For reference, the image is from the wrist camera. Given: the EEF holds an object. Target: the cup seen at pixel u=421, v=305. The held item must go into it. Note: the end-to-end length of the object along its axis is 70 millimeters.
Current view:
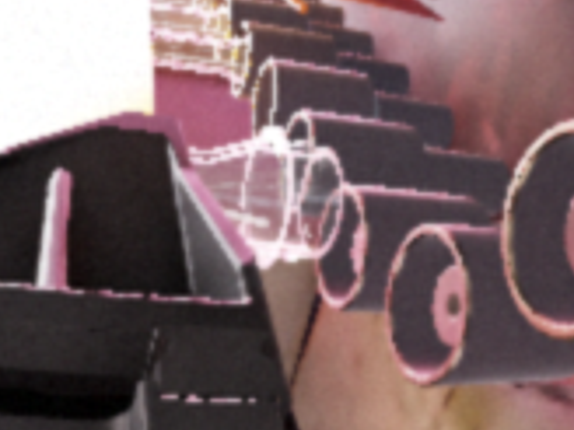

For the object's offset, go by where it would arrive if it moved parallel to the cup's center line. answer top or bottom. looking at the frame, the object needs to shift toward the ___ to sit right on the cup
bottom
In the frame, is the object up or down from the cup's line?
It's up from the line in the frame.
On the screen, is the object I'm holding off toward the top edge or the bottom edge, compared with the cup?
top
